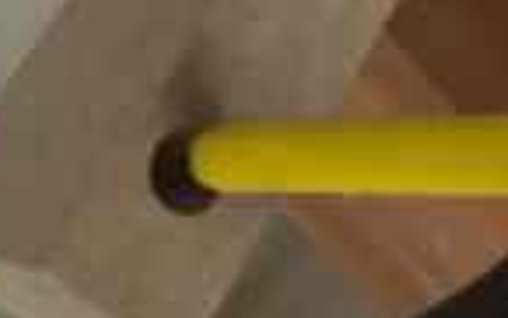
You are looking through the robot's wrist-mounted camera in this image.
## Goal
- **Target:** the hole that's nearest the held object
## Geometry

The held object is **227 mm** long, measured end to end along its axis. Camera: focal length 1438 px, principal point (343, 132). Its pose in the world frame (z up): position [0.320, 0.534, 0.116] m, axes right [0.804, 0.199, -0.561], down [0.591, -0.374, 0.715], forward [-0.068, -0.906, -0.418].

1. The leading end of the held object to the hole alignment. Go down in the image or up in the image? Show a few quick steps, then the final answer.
Leading end at (208, 158), hole at (187, 171)
Gap along the axis ≈ 1.4 mm
Pushed straight in, it lands at (201, 157)
Its miss has a component of 15.2 px up in the image
Scale that way ≈ 8.04 px/mm
Offset = 15.2 / 8.04 = 1.9 mm
=> down
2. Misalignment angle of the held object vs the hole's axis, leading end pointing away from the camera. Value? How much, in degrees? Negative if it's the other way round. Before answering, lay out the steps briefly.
If it were straight, the held object would be seen about 33° from end-on
It's seen about 36° from end-on
Its tail end leans 36 - 33 = 3° away from the camera, so its leading end points toward the camera
=> -3
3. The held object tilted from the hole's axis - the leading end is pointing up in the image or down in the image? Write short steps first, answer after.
Leading end at (208, 158)
30 mm back along its center line: (371, 158)
If it were straight, that would be at (361, 170)
The difference has a component of 13.5 px up in the image
At about 9.25 px/mm, that's 13.5 / 9.25 = 1.5 mm
Its tail end leans asin(1.5 / 30) = 3° that way, so its leading end points down in the image
=> down
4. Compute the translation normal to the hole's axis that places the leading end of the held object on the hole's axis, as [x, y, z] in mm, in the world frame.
[-0.2, 0.1, 2.6]
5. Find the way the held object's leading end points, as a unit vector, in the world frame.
[-0.57, -0.82, 0.07]
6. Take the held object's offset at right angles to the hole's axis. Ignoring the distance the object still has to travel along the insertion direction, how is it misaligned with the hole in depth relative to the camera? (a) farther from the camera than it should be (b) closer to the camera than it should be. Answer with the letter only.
a
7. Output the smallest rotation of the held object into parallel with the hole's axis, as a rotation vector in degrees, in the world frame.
[3, -2, 0]
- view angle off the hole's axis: 33°
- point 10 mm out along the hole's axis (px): (233, 176)
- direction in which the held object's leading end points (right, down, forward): [-0.66, 0.01, 0.75]
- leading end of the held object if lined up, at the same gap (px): (193, 172)
